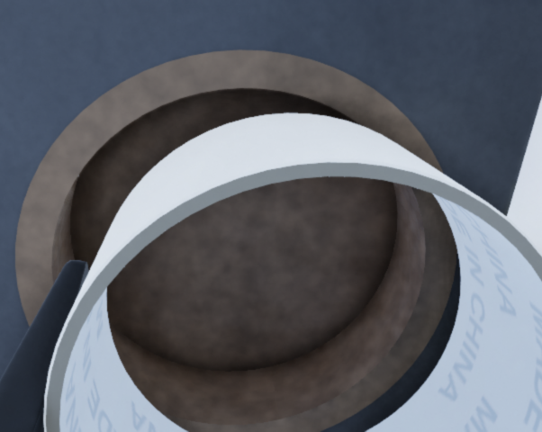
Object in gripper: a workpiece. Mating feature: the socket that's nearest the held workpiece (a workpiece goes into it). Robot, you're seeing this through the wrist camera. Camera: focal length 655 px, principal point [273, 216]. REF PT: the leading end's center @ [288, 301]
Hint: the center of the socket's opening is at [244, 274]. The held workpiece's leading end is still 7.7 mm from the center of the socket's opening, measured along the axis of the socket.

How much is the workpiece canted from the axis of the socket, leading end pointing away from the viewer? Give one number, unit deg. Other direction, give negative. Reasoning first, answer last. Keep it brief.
If it were straight, the workpiece would be seen about 30° from end-on
It's seen about 25° from end-on
Its back end leans 30 - 25 = 5° toward the viewer, so its leading end points away from the viewer
Final answer: 5
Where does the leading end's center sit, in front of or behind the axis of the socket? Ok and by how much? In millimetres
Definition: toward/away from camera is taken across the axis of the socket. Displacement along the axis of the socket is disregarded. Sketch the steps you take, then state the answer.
Leading end at [288, 301], socket at [244, 274]
Gap along the axis ≈ 7.7 mm
Pushed straight in, it lands at [283, 284]
Its miss has a component of 18.5 px away from the viewer
Scale that way ≈ 3.97 px/mm
Offset = 18.5 / 3.97 = 4.7 mm
Final answer: Behind, 4.7 mm
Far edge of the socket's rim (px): [276, 420]
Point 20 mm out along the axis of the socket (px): [251, 321]
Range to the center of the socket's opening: 14.6 cm
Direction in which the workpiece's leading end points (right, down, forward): [-0.10, -0.28, 0.95]
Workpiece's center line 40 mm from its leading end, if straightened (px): [321, 426]
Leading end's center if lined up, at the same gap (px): [246, 290]
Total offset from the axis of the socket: 9.3 mm
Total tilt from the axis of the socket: 5°
